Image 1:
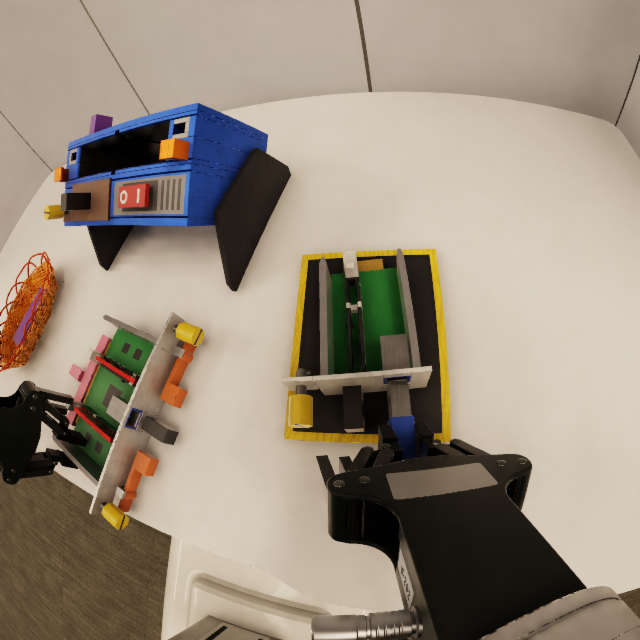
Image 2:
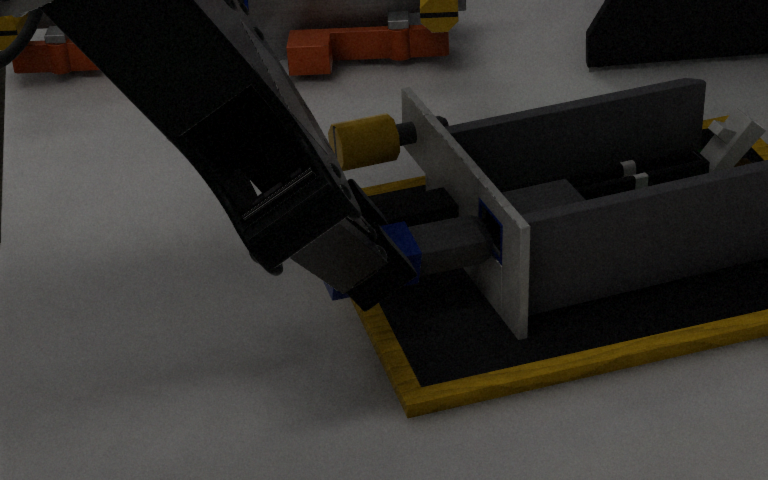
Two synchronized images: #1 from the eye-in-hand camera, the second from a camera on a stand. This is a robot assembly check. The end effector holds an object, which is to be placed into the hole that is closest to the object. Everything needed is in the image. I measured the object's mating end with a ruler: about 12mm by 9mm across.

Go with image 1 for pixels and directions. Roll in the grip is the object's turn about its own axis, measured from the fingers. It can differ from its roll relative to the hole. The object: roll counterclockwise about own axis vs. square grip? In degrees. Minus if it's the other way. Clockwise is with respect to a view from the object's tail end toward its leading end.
-2

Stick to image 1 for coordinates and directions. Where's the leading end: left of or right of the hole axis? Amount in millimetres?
0.2 mm left

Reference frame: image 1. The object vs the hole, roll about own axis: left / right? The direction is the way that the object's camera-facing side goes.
right

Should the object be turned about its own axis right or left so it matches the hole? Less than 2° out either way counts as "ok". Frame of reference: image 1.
left

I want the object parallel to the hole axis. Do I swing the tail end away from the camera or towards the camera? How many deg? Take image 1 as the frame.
2° away

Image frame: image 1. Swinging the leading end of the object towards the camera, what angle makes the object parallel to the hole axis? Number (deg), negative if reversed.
2

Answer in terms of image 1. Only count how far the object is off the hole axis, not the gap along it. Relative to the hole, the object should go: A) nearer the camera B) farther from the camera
A

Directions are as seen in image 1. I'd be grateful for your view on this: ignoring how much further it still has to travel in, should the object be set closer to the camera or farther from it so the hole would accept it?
closer

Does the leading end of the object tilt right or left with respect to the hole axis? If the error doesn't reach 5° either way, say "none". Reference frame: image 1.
none
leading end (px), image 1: (397, 382)
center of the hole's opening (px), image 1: (397, 380)
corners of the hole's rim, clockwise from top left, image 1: (386, 378), (408, 376), (407, 381), (386, 383)
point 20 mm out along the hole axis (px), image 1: (399, 411)
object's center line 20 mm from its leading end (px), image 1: (399, 413)
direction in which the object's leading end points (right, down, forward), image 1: [-0.01, -0.87, 0.49]
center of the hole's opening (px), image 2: (489, 231)
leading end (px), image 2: (485, 237)
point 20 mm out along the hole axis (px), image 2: (425, 245)
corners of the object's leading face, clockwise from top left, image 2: (480, 214), (495, 239), (491, 259), (476, 234)
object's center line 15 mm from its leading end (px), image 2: (437, 246)
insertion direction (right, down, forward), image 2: [0.94, -0.21, 0.28]
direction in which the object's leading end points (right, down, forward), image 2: [0.93, -0.18, 0.31]
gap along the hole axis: 1.2 mm
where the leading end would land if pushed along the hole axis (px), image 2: (489, 236)
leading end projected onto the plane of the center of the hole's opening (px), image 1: (396, 380)

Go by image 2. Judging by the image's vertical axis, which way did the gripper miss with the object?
Down

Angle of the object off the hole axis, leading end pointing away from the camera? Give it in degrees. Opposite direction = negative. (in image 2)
1

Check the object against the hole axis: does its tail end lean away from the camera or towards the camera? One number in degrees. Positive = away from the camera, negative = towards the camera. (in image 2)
-1
